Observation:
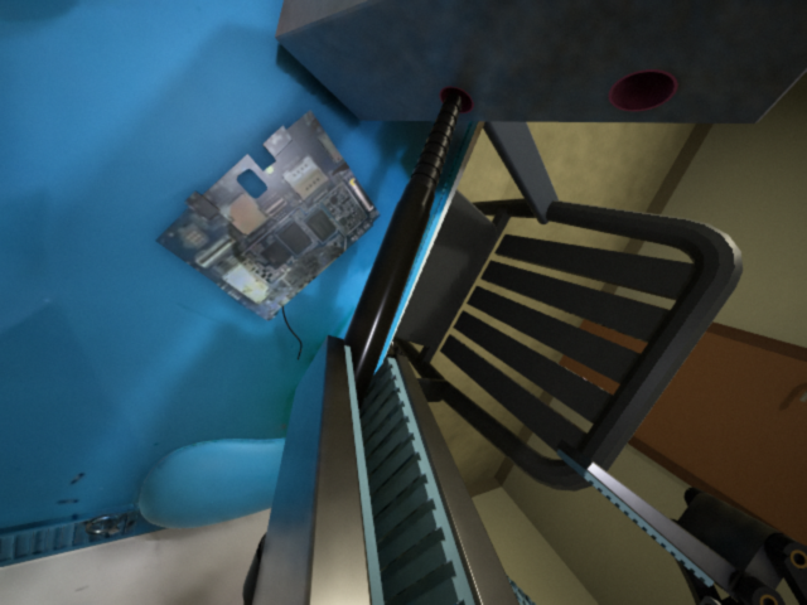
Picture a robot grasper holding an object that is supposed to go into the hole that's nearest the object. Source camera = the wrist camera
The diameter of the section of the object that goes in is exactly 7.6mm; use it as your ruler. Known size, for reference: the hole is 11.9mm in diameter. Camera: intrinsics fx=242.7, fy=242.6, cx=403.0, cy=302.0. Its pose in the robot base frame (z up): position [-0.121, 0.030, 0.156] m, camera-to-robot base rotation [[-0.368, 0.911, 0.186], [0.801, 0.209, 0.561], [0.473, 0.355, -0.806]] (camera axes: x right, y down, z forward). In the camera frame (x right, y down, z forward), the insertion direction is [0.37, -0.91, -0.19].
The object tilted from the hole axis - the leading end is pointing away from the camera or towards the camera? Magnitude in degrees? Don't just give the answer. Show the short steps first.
If it were straight, the object would be seen about 60° from end-on
It's seen about 45° from end-on
Its back end leans 60 - 45 = 15° towards the camera, so its leading end points away from the camera
Final answer: 15° away
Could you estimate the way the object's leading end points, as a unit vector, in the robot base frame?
[-0.96, 0.12, -0.23]
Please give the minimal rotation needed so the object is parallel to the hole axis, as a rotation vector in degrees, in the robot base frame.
[0, 14, 7]
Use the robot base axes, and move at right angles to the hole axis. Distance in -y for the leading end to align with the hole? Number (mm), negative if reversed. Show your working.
Move right ≈ 0.7 mm, along [0.00, 0.87, 0.49]
Move away from the camera ≈ 2.1 mm, along [0.00, 0.49, -0.87]
y: 0.7 × 0.87 + 2.1 × 0.49 = 1.6 mm
Final answer: -1.6
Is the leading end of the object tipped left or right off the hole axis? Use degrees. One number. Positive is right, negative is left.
-1
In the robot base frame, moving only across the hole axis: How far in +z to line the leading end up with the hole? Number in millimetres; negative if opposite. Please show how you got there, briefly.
Move right ≈ 0.7 mm, along [0.00, 0.87, 0.49]
Move away from the camera ≈ 2.1 mm, along [0.00, 0.49, -0.87]
z: 0.7 × 0.49 + 2.1 × -0.87 = -1.5 mm
Final answer: -1.5
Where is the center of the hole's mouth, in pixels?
(456, 100)
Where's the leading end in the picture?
(454, 100)
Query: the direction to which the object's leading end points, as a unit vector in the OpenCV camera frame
[0.34, -0.94, 0.08]
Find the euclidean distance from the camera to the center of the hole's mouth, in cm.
11.5 cm
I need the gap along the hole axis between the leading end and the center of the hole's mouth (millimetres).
1.2
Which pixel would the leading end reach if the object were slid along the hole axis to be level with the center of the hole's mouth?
(455, 96)
